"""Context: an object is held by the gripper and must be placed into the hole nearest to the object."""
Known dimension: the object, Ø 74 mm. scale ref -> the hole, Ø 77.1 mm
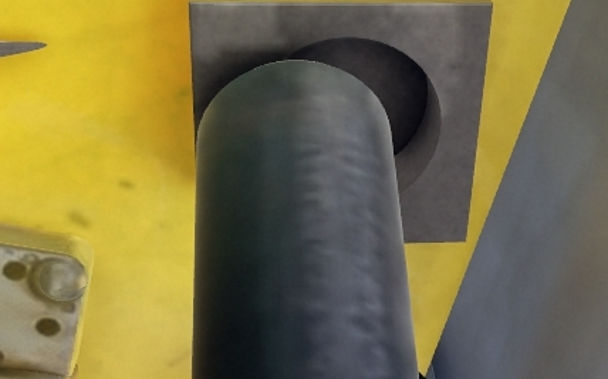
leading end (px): (294, 139)
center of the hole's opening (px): (345, 128)
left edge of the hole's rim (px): (247, 141)
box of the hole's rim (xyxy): [247, 37, 440, 211]
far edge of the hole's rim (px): (354, 211)
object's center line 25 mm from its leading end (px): (296, 179)
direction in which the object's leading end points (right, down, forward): [-0.08, -0.44, 0.90]
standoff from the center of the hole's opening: 5 mm
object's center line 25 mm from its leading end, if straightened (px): (296, 173)
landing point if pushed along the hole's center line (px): (294, 133)
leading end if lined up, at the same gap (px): (346, 134)

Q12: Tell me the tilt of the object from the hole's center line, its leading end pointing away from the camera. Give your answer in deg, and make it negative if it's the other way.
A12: -5

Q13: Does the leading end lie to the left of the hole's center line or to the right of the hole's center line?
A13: left
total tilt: 5°
